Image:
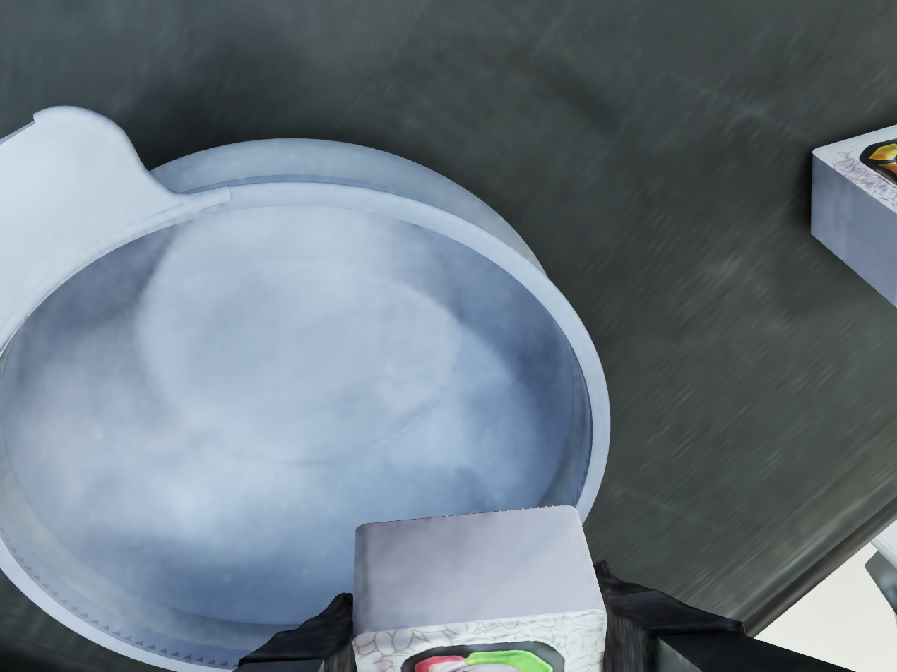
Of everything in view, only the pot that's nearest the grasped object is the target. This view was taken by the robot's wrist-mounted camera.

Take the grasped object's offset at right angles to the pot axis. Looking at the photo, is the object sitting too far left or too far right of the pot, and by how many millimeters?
Too far right, 28 mm
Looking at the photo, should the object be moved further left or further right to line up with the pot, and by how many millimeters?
Further left, 28 mm
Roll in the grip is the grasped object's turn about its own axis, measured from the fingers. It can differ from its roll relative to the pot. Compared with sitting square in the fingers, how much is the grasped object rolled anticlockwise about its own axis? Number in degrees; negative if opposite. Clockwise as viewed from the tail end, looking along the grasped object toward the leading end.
2.1
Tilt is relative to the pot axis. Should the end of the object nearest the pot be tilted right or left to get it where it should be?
left
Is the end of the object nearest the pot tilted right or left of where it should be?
right
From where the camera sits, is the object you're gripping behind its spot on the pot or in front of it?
Behind
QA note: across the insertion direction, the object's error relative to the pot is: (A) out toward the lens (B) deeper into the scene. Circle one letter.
B
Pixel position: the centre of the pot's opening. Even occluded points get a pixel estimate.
(305, 483)
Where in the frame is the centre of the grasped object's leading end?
(469, 582)
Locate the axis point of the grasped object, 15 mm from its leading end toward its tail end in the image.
(478, 654)
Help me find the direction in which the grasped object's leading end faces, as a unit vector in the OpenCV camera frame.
[-0.08, -0.56, 0.83]
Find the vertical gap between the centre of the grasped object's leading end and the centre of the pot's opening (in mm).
18 mm
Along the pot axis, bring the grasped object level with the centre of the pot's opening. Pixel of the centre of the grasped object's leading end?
(454, 513)
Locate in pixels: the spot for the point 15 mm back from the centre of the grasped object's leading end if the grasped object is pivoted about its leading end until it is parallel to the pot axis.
(484, 652)
